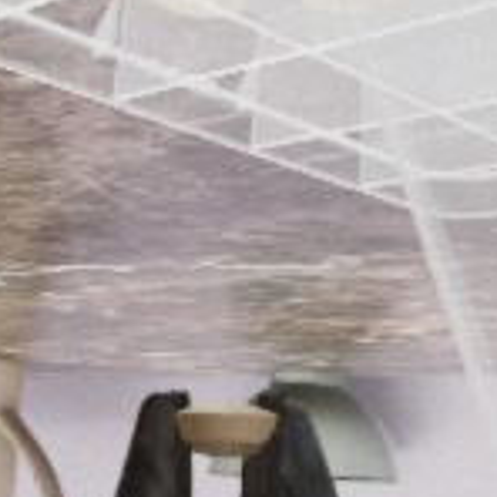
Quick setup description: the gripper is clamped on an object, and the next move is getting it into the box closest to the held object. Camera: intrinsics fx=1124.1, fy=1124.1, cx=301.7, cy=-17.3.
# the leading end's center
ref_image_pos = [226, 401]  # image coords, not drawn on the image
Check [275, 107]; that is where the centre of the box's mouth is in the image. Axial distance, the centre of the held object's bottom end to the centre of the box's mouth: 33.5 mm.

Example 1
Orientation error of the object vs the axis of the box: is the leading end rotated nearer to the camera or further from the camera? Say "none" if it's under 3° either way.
none
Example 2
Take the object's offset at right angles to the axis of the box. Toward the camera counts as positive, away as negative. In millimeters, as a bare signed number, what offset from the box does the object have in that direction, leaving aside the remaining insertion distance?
-2
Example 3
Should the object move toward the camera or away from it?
toward
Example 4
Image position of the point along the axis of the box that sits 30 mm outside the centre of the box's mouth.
[262, 367]
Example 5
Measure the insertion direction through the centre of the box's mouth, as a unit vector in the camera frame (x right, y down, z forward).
[0.04, -0.91, 0.41]
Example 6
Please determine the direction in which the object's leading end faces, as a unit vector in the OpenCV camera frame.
[0.02, -0.92, 0.40]
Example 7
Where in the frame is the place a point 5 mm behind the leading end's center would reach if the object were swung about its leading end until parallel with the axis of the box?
[223, 450]
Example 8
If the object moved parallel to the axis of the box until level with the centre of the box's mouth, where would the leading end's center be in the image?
[244, 111]
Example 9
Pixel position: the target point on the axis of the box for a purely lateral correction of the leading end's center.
[260, 401]
